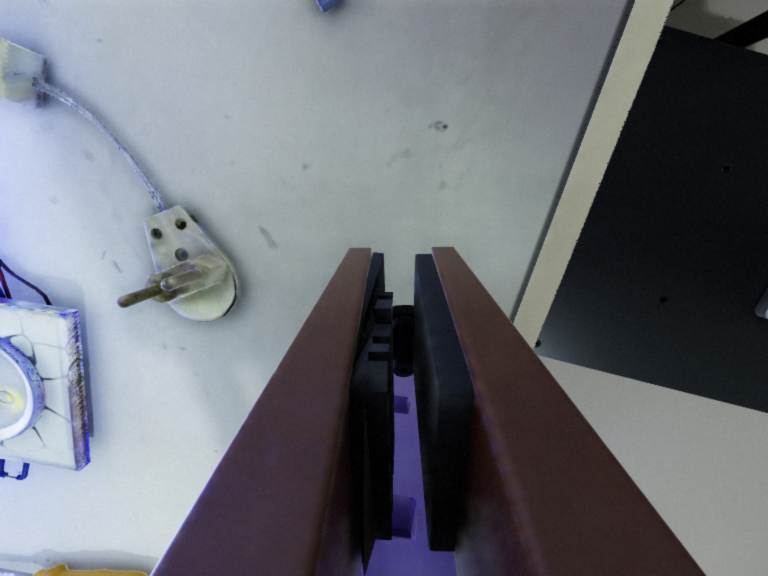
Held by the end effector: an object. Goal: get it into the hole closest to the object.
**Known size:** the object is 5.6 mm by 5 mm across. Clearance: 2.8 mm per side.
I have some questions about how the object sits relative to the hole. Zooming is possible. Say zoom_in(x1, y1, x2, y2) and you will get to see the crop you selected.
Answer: zoom_in(200, 156, 620, 576)
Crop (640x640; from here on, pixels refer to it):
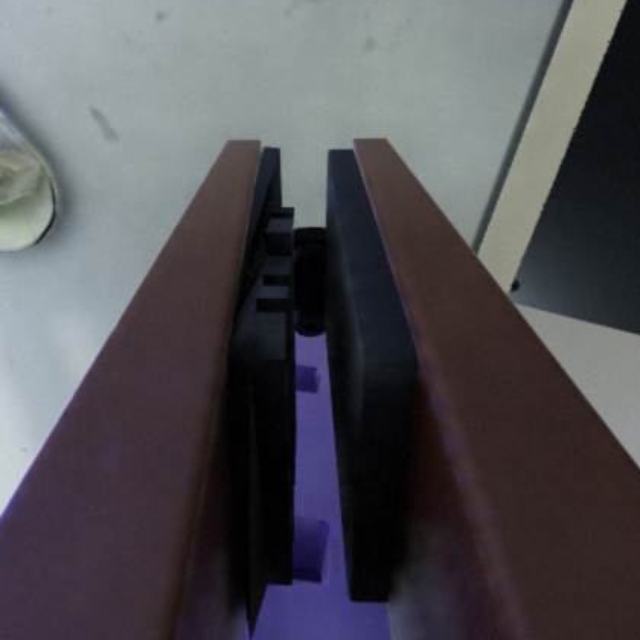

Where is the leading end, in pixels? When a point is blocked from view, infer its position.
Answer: (309,323)

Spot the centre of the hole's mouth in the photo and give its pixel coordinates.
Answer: (295,545)

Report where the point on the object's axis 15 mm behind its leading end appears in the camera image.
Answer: (311,250)

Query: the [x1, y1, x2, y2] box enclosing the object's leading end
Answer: [290, 310, 328, 338]

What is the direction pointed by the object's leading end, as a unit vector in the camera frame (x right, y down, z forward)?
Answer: [0.02, 0.78, 0.62]

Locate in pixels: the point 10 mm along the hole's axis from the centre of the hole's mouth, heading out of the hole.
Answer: (303,492)

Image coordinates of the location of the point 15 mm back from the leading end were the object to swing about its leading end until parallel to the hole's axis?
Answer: (324,227)

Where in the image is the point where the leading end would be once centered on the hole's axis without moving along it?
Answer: (327,345)

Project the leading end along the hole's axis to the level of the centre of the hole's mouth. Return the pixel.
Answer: (281,513)

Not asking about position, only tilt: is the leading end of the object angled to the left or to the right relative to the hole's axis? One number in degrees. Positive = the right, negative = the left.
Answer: 4

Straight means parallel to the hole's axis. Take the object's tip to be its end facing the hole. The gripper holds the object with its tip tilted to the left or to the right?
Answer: The tip is tilted to the right.

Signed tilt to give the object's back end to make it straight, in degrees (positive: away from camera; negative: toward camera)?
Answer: +25°

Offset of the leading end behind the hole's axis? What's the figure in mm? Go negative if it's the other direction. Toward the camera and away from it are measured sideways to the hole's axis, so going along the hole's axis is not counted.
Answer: 5

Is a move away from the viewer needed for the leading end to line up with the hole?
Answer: no
